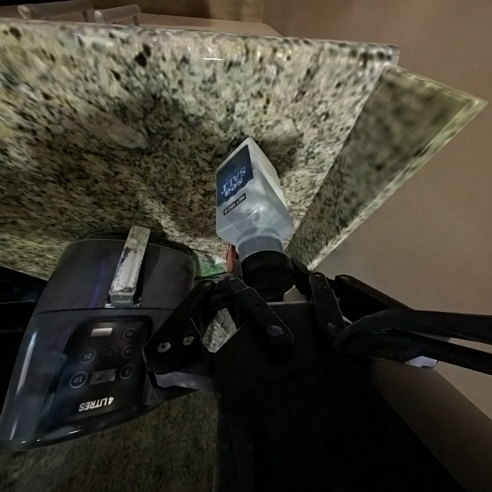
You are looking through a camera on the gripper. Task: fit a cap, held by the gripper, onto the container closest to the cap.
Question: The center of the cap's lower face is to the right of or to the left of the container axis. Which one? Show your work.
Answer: Leading end at (265, 268), container at (261, 261)
Gap along the axis ≈ 9.0 mm
Pushed straight on, it lands at (263, 260)
Its miss has a component of 1.9 px to the right
Scale that way ≈ 0.92 px/mm
Offset = 1.9 / 0.92 = 2.1 mm
Answer: right

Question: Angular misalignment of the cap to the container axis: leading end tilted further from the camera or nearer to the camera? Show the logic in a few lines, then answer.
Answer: If it were straight, the cap would be seen about 68° from end-on
It's seen about 52° from end-on
Its back end leans 68 - 52 = 16° nearer to the camera, so its leading end points further from the camera
Answer: further

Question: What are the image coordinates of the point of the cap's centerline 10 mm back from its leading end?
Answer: (266, 276)

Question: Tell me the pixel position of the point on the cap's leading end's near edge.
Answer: (262, 250)

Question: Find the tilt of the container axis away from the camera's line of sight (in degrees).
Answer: 65

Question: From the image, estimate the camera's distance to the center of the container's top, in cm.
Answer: 17.0 cm

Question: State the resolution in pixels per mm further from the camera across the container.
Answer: 0.4

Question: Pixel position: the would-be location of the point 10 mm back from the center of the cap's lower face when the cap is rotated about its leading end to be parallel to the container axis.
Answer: (266, 277)

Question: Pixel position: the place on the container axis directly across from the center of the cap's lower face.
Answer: (263, 268)
